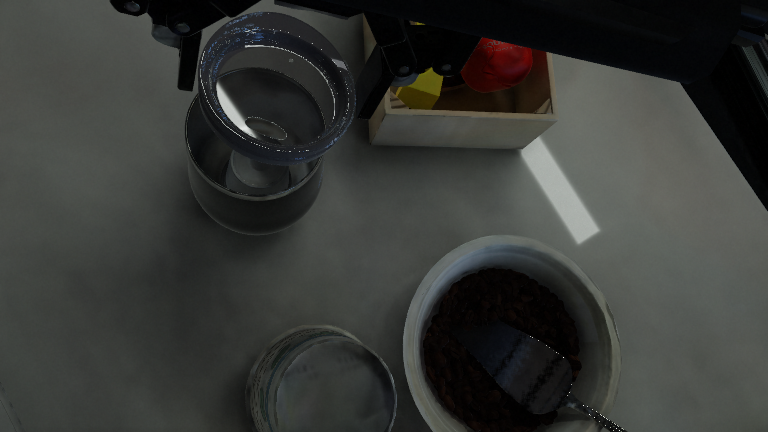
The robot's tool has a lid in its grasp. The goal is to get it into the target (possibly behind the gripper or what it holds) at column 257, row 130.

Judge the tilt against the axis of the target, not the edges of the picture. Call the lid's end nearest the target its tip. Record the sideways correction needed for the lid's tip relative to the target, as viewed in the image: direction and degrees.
Right, 10°

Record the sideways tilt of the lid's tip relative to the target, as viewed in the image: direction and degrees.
Left, 10°

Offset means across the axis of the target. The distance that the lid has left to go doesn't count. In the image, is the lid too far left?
No

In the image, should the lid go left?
Yes

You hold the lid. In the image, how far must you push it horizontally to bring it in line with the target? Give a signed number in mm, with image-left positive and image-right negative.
+8 mm

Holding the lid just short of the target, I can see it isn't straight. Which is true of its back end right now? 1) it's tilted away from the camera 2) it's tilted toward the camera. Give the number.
1

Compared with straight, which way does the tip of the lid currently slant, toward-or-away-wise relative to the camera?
Toward the camera

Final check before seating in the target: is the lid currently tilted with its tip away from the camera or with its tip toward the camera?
It is tilted with its tip 12° toward the camera.

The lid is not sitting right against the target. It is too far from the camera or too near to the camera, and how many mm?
Too near to the camera, by 1 mm.
